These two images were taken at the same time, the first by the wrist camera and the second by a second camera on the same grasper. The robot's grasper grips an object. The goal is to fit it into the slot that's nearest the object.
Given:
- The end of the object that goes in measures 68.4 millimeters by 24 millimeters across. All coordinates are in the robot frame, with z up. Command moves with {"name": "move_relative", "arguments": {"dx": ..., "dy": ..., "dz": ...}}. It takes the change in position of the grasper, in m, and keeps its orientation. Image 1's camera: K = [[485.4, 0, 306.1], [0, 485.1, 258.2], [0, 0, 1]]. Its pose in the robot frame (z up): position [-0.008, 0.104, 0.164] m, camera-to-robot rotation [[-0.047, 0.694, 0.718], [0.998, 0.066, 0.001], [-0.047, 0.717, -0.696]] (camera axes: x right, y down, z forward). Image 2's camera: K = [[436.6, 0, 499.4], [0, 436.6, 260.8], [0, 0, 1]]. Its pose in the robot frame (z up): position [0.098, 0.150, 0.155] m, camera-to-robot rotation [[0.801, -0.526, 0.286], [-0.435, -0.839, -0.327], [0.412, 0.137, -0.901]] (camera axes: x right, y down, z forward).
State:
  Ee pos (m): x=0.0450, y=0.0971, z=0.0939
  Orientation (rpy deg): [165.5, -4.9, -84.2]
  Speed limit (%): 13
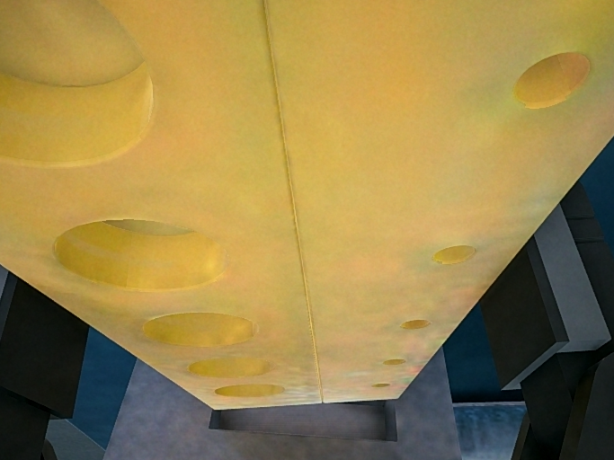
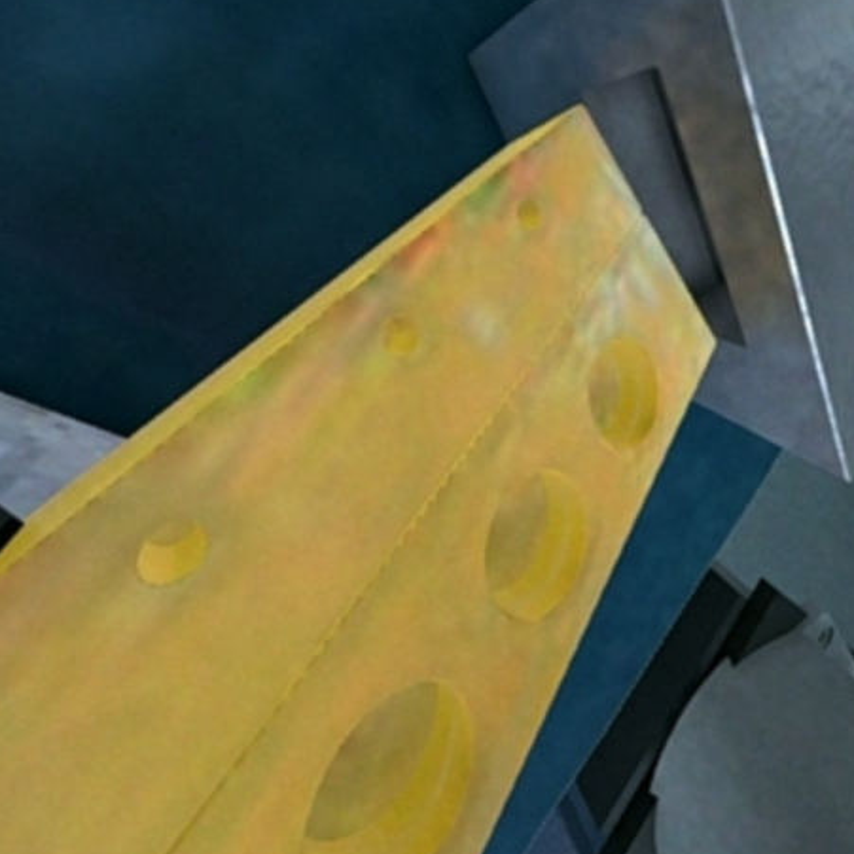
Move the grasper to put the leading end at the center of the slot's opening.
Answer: {"name": "move_relative", "arguments": {"dx": 0.0097, "dy": 0.0010, "dz": 0.0079}}
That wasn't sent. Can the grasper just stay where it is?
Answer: {"name": "move_relative", "arguments": {"dx": 0.0000, "dy": 0.0000, "dz": 0.0000}}
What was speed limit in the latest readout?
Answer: 13%
